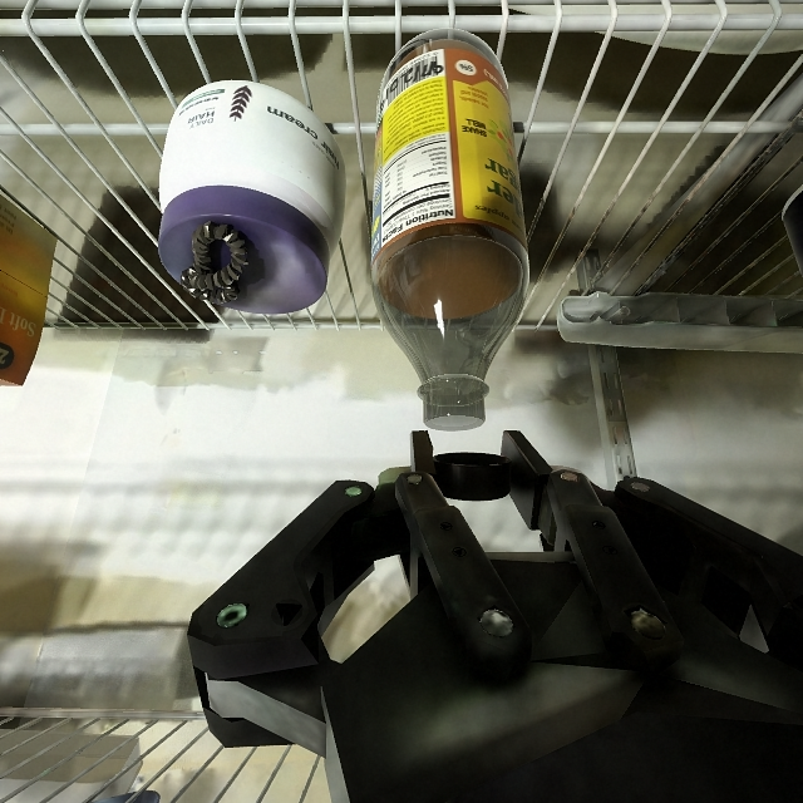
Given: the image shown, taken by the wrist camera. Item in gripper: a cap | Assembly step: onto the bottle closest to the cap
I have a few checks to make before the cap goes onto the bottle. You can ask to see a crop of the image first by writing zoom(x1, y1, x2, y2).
zoom(400, 340, 550, 490)
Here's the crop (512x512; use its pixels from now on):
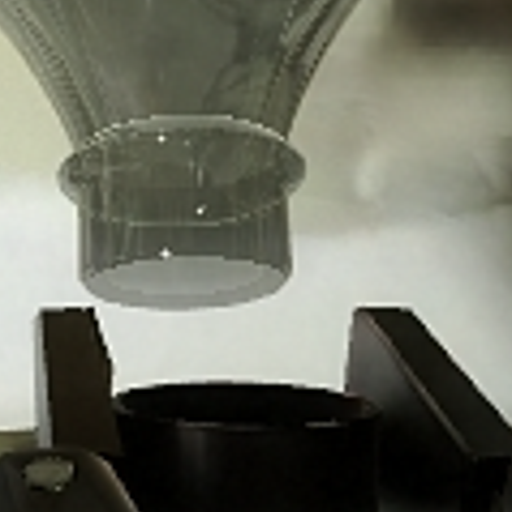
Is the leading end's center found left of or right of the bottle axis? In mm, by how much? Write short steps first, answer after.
Leading end at (240, 402), bottle at (183, 286)
Gap along the axis ≈ 13.9 mm
Pushed straight on, it lands at (236, 283)
Its miss has a component of 52.9 px right
Scale that way ≈ 8.76 px/mm
Offset = 52.9 / 8.76 = 6.0 mm
So: right, 6.0 mm
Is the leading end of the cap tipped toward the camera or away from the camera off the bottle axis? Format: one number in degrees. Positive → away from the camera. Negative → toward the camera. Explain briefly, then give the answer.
If it were straight, the cap would be seen about 79° from end-on
It's seen about 100° from end-on
Its back end leans 100 - 79 = 21° away from the camera, so its leading end points toward the camera
So: -21
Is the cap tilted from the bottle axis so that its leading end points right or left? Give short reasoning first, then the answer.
Leading end at (240, 402)
10 mm back along its center line: (240, 490)
If it were straight, that would be at (244, 492)
The difference has a component of 3.1 px left
At about 9.17 px/mm, that's 3.1 / 9.17 = 0.3 mm
Its back end leans asin(0.3 / 10) = 2° that way, so its leading end points right
So: right
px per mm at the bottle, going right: 8.7
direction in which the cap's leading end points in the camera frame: [0.00, -1.00, -0.04]
